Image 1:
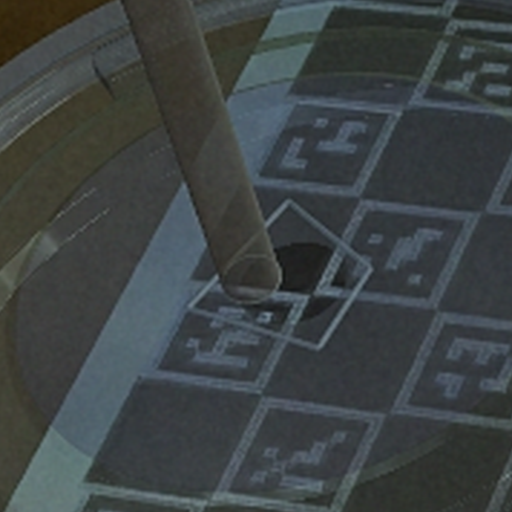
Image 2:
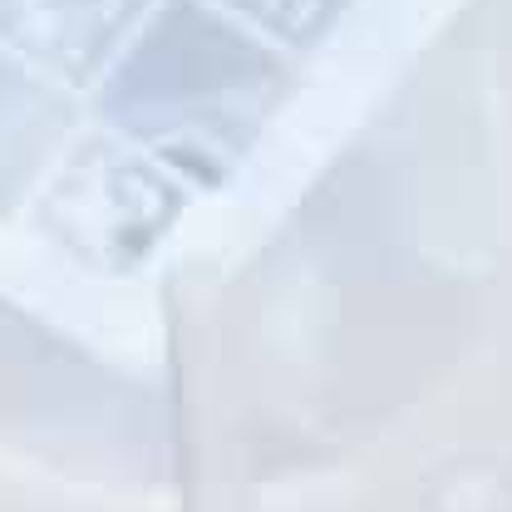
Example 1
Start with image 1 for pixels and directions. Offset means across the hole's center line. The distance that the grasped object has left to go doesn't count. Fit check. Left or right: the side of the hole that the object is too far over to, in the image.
Left
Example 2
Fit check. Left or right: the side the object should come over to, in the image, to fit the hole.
Right
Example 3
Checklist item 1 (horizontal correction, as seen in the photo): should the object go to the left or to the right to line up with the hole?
Right
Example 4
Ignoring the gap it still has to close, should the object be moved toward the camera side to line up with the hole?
No
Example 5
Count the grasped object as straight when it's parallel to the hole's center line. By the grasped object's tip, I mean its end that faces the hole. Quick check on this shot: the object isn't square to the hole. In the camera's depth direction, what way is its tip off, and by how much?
Away from the camera, 7.3°
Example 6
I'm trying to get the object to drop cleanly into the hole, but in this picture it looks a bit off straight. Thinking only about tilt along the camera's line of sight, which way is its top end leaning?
Toward the camera
